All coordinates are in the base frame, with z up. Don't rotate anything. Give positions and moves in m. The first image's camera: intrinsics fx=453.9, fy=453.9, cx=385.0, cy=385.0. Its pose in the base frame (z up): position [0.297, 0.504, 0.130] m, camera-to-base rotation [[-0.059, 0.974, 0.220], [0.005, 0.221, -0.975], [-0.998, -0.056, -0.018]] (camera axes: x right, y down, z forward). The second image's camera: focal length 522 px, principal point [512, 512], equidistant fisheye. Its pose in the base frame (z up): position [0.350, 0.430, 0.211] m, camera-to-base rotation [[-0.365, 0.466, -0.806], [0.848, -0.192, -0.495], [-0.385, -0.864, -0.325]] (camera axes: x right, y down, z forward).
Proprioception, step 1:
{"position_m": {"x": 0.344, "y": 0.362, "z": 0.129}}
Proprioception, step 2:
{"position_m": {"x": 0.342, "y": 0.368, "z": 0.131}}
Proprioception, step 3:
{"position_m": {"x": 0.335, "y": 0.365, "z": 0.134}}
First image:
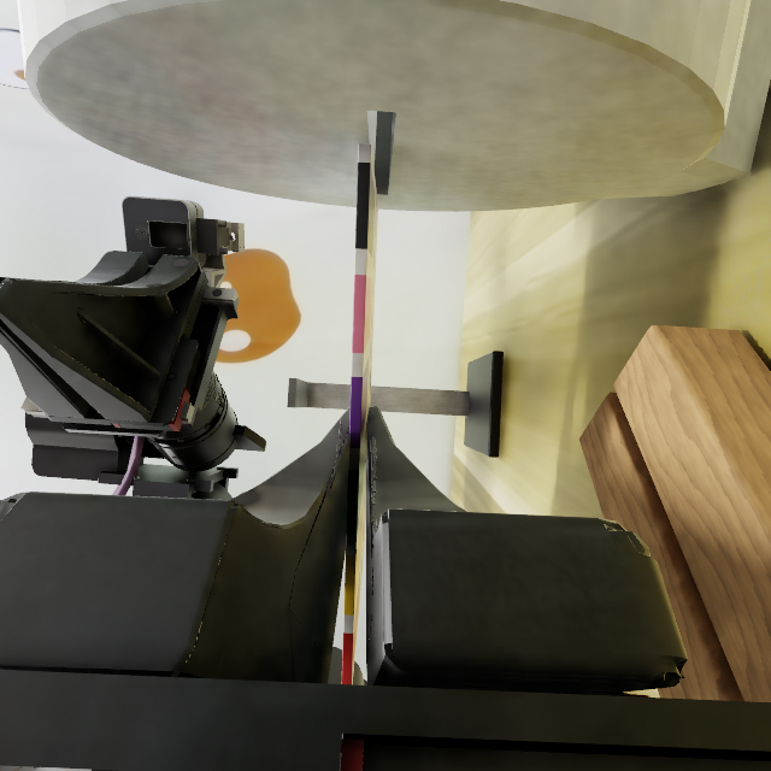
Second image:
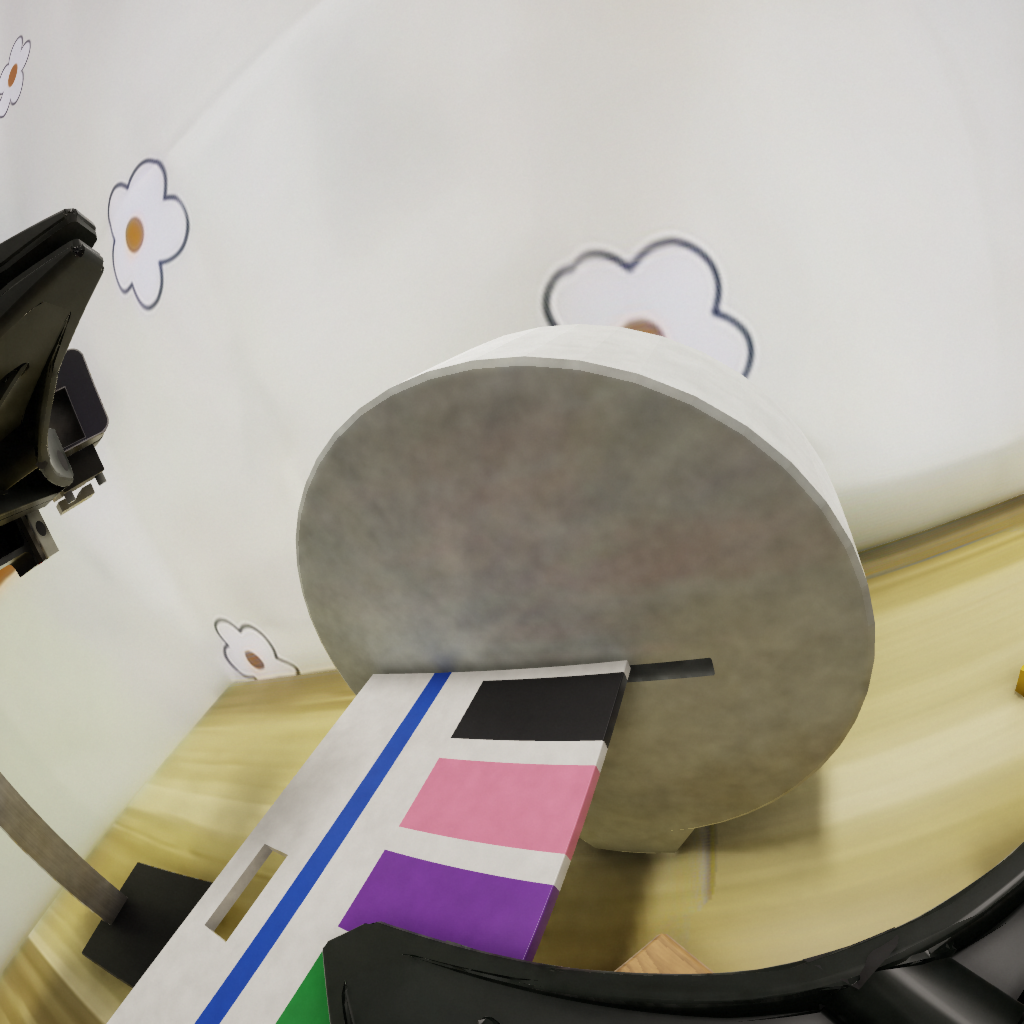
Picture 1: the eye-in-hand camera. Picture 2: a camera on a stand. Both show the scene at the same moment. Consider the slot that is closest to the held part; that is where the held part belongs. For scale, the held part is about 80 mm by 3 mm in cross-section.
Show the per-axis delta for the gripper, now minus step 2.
{"x": -0.007, "y": -0.003, "z": 0.003}
